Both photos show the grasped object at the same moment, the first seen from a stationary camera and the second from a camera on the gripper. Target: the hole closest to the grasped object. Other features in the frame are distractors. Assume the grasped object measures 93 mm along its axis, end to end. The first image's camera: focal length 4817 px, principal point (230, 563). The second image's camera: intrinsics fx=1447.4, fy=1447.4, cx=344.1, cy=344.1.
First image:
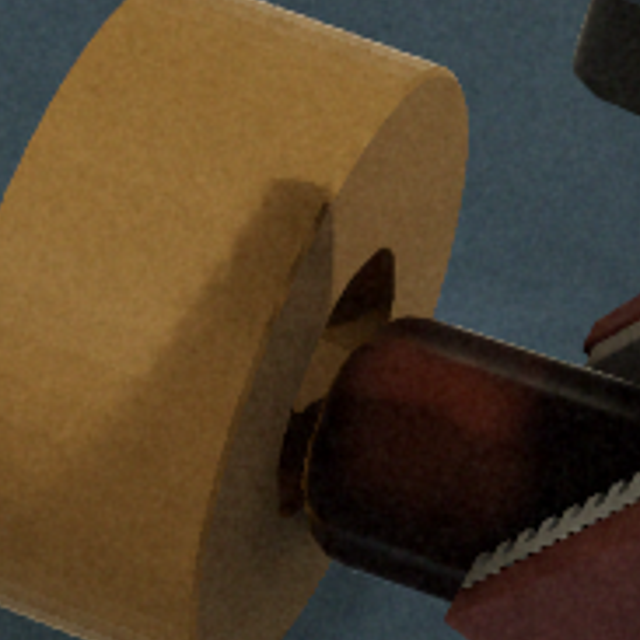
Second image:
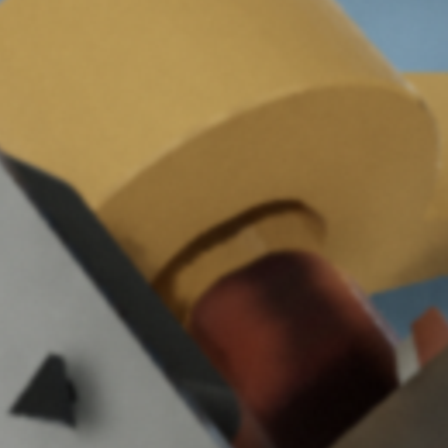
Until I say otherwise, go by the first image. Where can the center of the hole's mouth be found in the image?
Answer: (336, 383)

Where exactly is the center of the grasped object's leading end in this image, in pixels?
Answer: (338, 426)

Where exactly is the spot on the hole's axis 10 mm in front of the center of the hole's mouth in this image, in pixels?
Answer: (429, 418)

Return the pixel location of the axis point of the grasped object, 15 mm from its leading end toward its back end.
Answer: (475, 472)

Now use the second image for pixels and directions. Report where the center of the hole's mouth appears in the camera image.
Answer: (231, 282)

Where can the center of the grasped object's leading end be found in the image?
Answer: (245, 304)

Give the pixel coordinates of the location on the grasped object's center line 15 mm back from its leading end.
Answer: (305, 388)

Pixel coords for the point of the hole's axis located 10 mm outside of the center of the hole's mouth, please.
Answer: (274, 340)

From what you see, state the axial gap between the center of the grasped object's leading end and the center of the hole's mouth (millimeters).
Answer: 0.8

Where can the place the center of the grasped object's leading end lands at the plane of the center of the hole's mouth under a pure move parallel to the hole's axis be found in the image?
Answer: (241, 299)

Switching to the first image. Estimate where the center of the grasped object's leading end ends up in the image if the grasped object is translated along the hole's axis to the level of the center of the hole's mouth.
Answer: (330, 423)

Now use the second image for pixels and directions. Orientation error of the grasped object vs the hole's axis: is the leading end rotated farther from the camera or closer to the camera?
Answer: farther

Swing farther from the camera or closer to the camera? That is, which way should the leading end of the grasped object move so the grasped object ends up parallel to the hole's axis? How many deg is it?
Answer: 4.3° closer

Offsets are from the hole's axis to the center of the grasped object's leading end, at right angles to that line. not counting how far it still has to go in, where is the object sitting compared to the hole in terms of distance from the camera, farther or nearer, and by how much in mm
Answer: farther, 5.4 mm

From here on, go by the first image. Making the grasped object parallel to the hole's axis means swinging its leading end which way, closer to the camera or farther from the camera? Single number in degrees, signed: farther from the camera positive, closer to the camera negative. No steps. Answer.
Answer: -3.6
